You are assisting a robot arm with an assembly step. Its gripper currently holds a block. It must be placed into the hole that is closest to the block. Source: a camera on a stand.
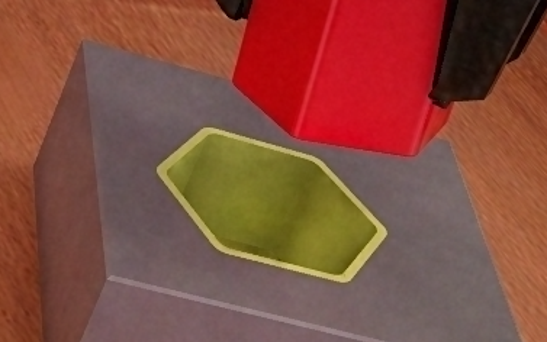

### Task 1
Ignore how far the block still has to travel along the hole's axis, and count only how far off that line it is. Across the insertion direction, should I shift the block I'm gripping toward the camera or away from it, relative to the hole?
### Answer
I should shift it toward the camera.
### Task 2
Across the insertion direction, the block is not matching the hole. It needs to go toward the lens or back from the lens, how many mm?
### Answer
Toward the lens, 3.0 mm.
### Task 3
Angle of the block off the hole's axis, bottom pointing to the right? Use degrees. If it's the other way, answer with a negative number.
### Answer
+8
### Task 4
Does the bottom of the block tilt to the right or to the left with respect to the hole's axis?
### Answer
right
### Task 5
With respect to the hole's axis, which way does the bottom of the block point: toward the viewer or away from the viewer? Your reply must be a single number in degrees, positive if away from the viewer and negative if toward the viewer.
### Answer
-2
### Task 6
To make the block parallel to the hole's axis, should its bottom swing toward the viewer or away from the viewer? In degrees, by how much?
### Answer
away, 2°
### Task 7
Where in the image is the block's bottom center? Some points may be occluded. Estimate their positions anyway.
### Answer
[338, 102]
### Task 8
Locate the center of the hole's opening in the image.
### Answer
[271, 201]
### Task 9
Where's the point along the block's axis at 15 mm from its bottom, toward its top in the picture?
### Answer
[359, 31]
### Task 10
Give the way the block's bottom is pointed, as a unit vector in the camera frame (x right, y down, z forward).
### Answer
[-0.24, 0.84, 0.49]
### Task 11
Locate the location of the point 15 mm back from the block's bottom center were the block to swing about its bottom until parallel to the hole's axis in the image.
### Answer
[369, 36]
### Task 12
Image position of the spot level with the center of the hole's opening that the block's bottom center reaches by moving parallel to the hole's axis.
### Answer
[290, 202]
